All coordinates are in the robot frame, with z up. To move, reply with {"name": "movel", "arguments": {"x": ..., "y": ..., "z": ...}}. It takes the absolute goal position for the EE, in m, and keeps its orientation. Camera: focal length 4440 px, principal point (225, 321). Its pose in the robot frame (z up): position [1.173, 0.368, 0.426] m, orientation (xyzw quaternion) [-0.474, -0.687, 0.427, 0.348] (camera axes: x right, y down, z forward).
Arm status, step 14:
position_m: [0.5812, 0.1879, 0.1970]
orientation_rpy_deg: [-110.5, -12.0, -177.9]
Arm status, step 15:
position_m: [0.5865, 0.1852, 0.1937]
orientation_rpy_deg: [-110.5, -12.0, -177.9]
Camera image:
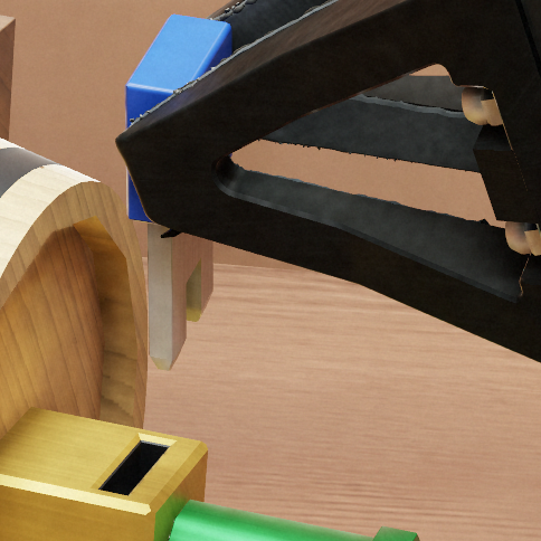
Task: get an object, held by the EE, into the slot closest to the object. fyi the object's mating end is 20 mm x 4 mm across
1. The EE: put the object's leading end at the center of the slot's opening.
{"name": "movel", "arguments": {"x": 0.5844, "y": 0.1784, "z": 0.1702}}

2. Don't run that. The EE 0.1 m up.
{"name": "movel", "arguments": {"x": 0.5865, "y": 0.1852, "z": 0.2937}}
